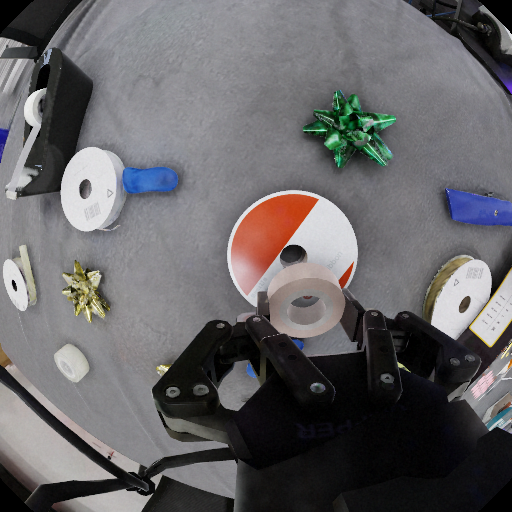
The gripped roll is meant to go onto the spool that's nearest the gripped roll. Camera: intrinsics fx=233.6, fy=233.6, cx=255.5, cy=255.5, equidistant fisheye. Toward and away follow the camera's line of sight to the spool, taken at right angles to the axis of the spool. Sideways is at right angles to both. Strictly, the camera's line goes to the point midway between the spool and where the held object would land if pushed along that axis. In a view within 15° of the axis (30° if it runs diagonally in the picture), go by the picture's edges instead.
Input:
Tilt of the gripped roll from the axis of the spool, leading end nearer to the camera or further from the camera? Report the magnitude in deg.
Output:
13.5° nearer
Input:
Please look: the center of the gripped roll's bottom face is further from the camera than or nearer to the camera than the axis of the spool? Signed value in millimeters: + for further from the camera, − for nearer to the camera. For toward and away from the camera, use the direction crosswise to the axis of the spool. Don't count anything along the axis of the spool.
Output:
25
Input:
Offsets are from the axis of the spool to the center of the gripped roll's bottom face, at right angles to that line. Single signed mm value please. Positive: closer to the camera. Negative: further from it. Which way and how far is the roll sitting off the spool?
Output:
-25
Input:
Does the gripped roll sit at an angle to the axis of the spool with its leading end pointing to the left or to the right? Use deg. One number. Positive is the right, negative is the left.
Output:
5.0
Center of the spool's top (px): (293, 258)
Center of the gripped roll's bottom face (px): (303, 293)
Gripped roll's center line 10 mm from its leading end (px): (305, 302)
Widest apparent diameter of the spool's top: 131 px
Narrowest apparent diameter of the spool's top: 126 px
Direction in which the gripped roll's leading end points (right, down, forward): [0.07, -0.47, 0.88]
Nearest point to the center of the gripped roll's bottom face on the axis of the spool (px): (294, 261)
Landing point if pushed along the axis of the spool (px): (302, 289)
